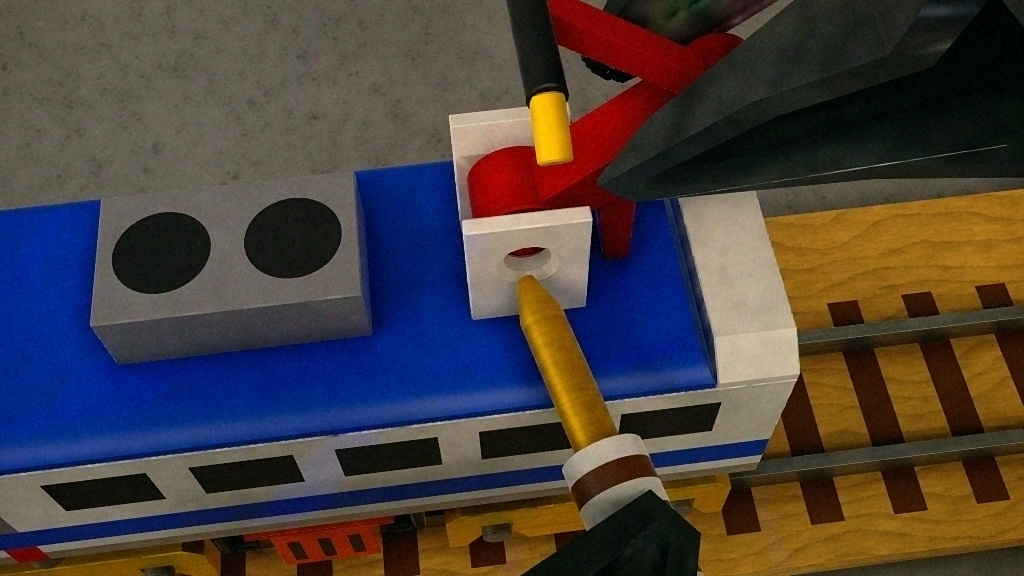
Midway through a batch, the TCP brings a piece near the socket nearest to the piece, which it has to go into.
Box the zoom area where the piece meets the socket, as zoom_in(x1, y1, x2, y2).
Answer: zoom_in(390, 210, 660, 480)
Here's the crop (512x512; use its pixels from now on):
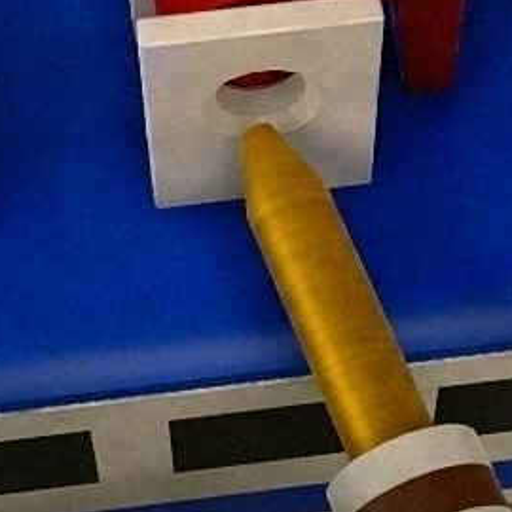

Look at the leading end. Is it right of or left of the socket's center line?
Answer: Left

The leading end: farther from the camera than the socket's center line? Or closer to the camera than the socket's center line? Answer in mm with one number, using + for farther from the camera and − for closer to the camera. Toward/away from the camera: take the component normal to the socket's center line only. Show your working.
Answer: Leading end at (256, 133), socket at (262, 103)
Gap along the axis ≈ 1.4 mm
Pushed straight in, it lands at (254, 120)
Its miss has a component of 15.7 px farther from the camera
Scale that way ≈ 5.44 px/mm
Offset = 15.7 / 5.44 = 2.9 mm
Final answer: 2.9

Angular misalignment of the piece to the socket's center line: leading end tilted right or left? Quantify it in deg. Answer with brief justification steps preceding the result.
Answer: Leading end at (256, 133)
30 mm back along its center line: (376, 407)
If it were straight, that would be at (301, 425)
The difference has a component of 76.9 px right
At about 11.42 px/mm, that's 76.9 / 11.42 = 6.7 mm
Its tail end leans asin(6.7 / 30) = 13° that way, so its leading end points left
Final answer: 13° left

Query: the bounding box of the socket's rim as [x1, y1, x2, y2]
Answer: [210, 73, 315, 131]

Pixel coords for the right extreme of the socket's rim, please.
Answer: (316, 94)

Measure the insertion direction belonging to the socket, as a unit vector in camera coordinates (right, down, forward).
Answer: [-0.12, -0.86, 0.50]

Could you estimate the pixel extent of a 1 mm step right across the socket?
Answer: 10.7

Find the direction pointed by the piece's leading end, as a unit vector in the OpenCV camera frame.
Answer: [-0.34, -0.81, 0.48]
